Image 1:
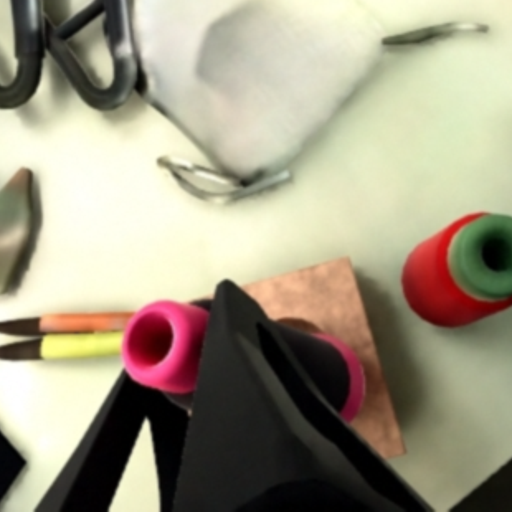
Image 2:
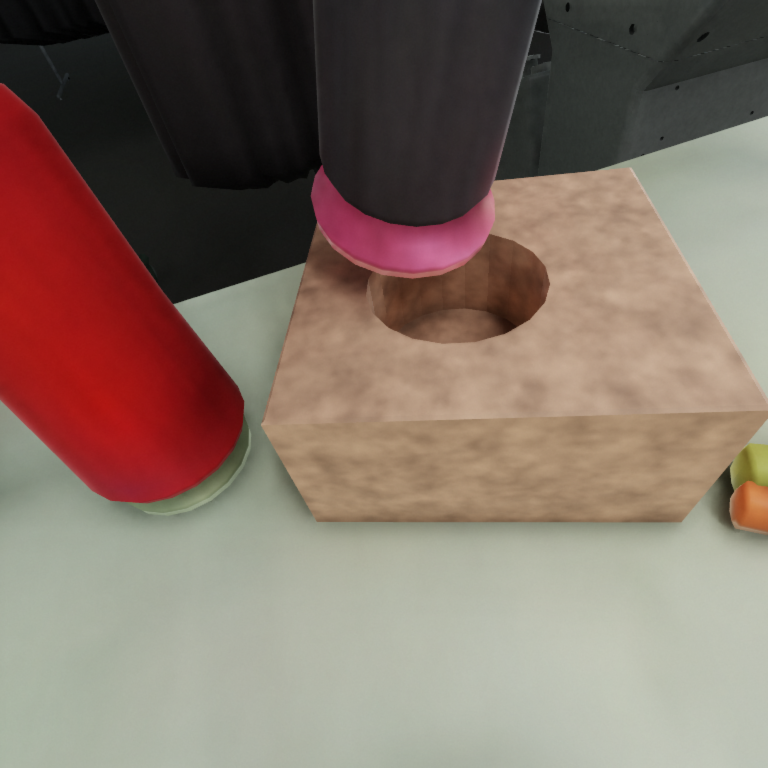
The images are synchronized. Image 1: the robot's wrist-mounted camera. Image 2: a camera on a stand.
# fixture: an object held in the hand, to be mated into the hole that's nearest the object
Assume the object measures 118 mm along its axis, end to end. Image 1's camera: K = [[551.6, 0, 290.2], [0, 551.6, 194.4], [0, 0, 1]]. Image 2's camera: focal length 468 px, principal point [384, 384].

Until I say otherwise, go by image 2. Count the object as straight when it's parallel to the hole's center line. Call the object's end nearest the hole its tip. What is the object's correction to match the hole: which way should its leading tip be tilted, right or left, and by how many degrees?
Right, 12.8 degrees

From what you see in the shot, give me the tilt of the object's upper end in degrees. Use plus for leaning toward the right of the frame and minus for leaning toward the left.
12.8°

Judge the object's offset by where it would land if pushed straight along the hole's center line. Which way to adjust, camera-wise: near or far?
Near.

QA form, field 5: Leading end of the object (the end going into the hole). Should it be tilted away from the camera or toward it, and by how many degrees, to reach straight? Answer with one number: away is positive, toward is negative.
-13.6°

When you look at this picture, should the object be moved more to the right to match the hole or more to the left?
right
